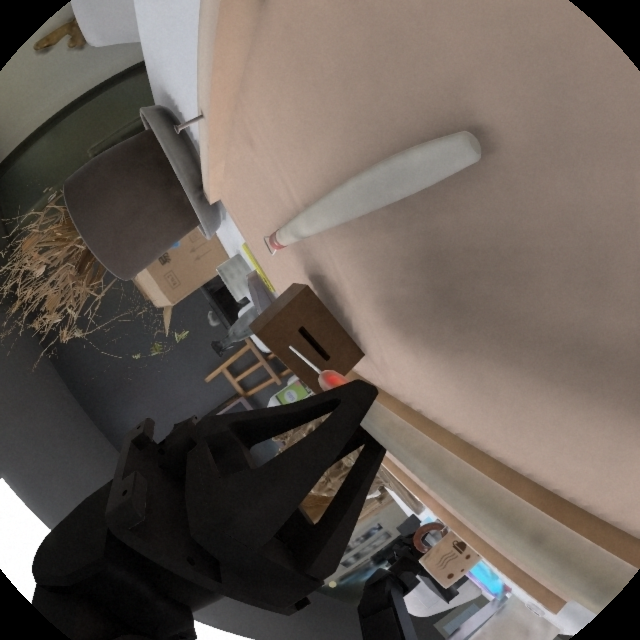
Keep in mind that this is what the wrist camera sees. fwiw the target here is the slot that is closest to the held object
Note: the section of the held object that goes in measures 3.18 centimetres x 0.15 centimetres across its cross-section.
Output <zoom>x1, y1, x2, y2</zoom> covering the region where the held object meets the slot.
<zoom>240, 290, 350, 400</zoom>
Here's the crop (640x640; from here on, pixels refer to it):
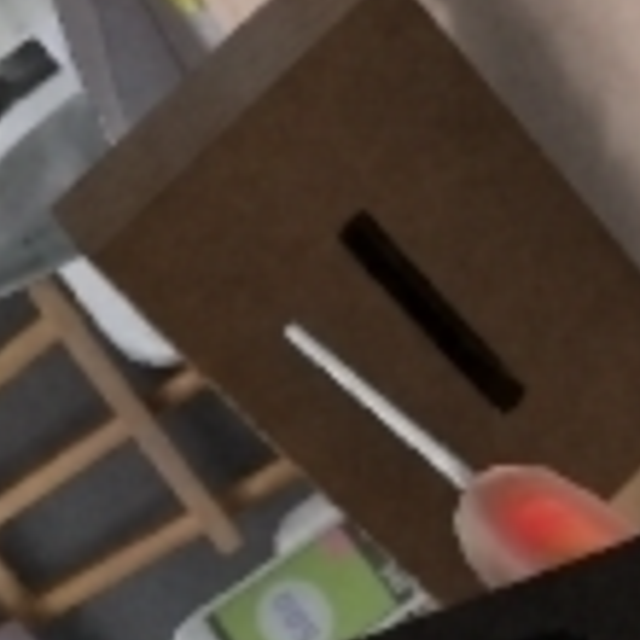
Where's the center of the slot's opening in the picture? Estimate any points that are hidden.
[435, 316]
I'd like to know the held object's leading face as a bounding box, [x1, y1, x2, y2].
[286, 324, 448, 459]
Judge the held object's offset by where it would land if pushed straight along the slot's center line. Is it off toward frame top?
No
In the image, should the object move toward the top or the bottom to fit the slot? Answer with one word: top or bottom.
top
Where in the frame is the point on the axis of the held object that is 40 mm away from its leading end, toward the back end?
[493, 501]
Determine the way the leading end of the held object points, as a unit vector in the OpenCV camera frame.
[-0.37, -0.16, 0.91]
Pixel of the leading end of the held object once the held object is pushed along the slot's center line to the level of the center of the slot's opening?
[367, 392]
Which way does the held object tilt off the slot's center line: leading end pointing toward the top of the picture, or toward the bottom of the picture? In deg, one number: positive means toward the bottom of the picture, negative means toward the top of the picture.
0
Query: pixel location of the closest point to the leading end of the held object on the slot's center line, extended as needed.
[438, 318]
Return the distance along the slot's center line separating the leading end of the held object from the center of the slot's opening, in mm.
1 mm
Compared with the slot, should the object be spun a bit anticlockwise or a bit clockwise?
clockwise
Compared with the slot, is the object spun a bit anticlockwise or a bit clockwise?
anticlockwise
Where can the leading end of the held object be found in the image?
[369, 393]
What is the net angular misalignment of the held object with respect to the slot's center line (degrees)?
0 deg
